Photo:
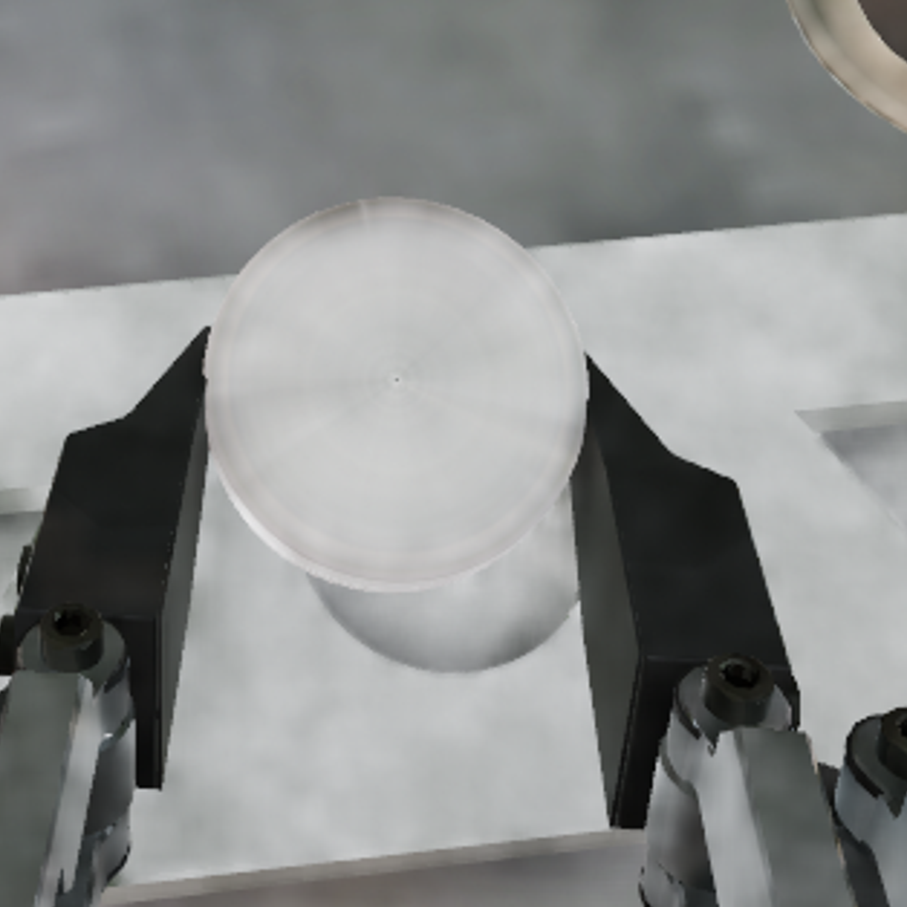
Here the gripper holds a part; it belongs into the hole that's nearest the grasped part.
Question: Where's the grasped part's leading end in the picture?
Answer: (387, 403)

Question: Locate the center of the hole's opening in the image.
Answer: (444, 518)

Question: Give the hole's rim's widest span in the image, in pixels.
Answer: 308 px

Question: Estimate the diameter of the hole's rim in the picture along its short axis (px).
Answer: 288 px

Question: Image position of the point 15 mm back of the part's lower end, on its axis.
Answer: (394, 384)

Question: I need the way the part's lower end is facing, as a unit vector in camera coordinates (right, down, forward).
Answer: [0.03, 0.30, 0.95]

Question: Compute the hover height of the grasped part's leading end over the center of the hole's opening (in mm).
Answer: 52 mm

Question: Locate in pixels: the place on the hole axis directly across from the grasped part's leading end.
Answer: (493, 384)

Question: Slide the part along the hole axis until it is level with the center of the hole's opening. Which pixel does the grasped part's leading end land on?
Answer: (358, 535)

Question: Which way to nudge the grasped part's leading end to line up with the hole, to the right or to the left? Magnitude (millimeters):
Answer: right, 11 mm

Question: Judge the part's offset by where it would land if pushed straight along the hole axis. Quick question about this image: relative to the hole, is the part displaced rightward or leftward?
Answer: It's displaced leftward.

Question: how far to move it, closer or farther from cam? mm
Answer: farther, 6 mm

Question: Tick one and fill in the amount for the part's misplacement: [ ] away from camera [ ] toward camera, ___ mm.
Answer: Toward camera, 6 mm

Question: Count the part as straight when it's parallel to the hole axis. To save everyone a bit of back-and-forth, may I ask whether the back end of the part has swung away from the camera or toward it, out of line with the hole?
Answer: Toward

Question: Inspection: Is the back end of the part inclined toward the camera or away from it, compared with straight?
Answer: The back end is inclined 13° toward the camera.
